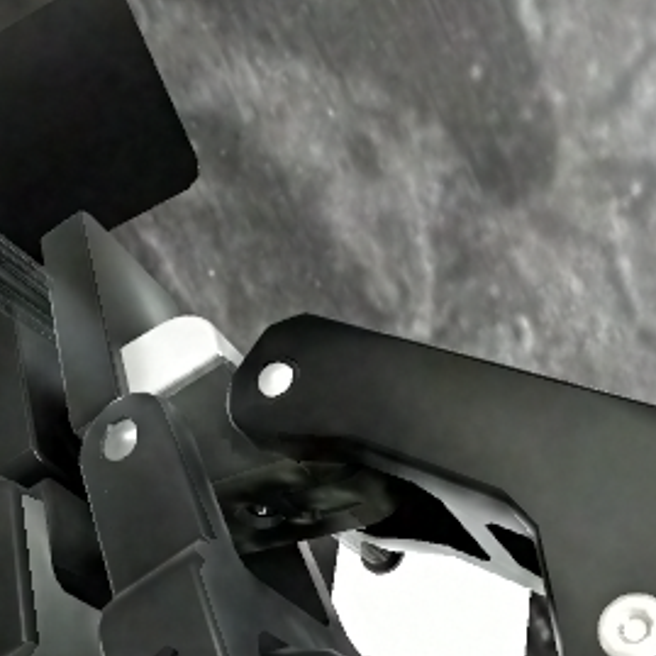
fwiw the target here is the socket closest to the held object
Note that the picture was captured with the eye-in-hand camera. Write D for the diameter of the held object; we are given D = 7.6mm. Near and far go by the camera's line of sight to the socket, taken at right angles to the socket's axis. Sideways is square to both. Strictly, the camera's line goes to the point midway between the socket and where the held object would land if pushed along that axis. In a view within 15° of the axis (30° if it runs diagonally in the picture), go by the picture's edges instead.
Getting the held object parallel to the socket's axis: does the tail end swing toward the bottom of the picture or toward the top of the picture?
down

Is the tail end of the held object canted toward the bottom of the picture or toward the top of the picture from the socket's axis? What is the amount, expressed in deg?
up, 3°

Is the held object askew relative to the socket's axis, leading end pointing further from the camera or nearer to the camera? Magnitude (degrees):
nearer, 3°

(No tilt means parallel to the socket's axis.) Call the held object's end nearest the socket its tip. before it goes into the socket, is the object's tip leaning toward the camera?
yes

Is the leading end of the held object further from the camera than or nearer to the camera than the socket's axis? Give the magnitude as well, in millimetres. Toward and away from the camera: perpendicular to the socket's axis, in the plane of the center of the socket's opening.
nearer, 2.4 mm
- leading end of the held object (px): (378, 548)
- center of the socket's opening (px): (382, 550)
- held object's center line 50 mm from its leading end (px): (269, 469)
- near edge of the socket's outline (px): (399, 560)
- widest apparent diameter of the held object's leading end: 34 px
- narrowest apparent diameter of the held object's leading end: 29 px
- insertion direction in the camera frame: [0.36, 0.24, 0.90]
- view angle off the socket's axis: 26°
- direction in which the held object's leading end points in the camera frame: [0.37, 0.30, 0.88]
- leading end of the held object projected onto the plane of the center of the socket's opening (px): (390, 555)
